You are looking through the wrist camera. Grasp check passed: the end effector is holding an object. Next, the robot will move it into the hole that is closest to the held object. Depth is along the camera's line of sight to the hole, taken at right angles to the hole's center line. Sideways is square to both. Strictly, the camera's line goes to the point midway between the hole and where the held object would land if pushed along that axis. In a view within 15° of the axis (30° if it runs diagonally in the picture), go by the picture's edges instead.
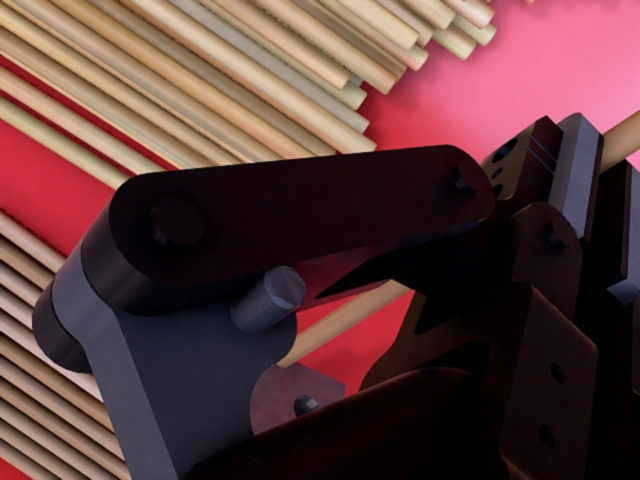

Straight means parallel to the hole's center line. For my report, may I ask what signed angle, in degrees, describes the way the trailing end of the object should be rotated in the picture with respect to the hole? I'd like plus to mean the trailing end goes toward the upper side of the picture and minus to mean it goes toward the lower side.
+5°
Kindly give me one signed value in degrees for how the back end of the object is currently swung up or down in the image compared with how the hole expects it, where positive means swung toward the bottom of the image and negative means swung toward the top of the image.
+5°
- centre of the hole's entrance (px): [307, 409]
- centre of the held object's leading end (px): [281, 358]
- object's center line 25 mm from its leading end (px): [325, 329]
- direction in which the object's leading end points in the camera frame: [-0.57, 0.46, 0.68]
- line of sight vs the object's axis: 39 degrees
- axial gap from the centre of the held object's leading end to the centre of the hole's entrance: 3 mm
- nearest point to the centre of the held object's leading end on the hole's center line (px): [311, 407]
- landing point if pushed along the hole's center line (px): [277, 361]
